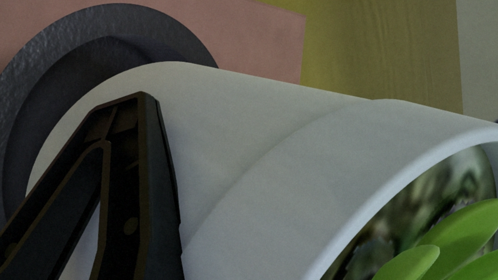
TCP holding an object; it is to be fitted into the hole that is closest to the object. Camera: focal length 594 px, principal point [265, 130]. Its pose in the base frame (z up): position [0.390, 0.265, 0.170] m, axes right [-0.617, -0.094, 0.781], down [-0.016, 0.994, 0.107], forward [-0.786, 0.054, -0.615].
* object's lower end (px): [152, 186]
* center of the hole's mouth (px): [129, 167]
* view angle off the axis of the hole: 40 degrees
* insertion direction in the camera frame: [-0.78, -0.11, 0.62]
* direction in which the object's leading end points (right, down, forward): [-0.65, -0.32, 0.69]
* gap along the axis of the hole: 12 mm
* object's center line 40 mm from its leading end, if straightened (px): [267, 214]
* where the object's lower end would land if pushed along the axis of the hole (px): [125, 179]

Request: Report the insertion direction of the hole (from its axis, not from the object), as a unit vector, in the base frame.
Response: [0.00, 0.00, -1.00]

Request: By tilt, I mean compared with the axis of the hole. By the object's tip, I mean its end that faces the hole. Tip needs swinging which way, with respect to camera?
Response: Toward the camera.

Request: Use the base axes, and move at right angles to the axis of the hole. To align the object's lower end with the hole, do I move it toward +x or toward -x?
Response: -x

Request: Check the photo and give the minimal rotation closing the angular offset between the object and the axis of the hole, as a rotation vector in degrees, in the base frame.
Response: [13, -8, 0]

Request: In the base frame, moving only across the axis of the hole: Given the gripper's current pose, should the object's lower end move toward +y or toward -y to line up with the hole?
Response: -y

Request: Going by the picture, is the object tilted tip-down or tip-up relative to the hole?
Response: tip-up

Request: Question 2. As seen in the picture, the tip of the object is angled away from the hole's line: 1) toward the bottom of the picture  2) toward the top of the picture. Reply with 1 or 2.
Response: 2

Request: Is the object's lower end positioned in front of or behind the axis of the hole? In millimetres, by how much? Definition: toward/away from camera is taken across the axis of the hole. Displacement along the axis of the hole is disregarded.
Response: in front, 1 mm
